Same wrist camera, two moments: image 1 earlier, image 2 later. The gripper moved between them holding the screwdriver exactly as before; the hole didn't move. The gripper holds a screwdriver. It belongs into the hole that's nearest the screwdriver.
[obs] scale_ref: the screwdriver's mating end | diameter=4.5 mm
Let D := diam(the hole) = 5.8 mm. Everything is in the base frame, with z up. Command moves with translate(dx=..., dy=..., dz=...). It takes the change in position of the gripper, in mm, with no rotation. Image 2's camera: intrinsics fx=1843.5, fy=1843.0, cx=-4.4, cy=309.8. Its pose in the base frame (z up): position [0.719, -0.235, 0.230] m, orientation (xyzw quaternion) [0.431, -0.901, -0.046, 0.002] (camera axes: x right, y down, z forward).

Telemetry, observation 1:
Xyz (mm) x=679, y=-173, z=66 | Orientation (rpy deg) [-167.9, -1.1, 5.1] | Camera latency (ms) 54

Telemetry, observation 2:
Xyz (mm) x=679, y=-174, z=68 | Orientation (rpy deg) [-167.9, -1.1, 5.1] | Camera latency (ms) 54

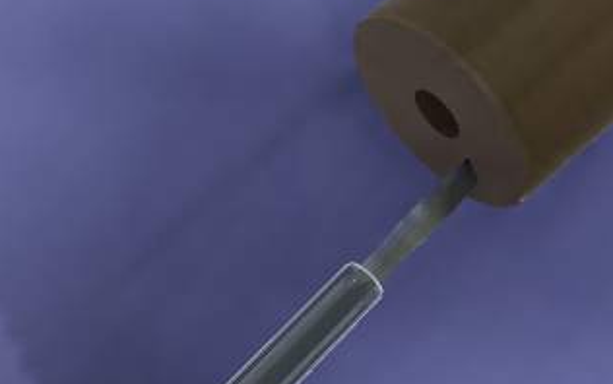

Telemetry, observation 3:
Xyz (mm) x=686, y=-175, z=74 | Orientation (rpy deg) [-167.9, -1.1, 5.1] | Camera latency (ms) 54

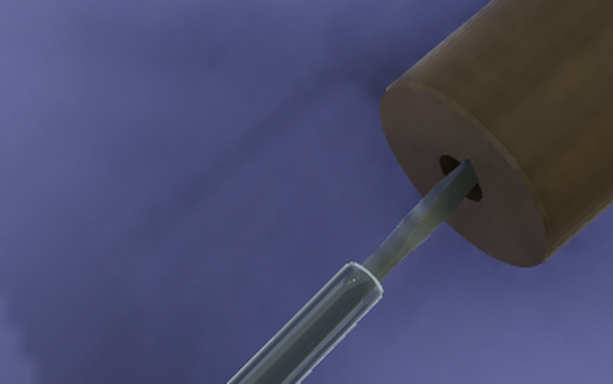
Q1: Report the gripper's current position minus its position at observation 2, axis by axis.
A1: x=7, y=-1, z=6
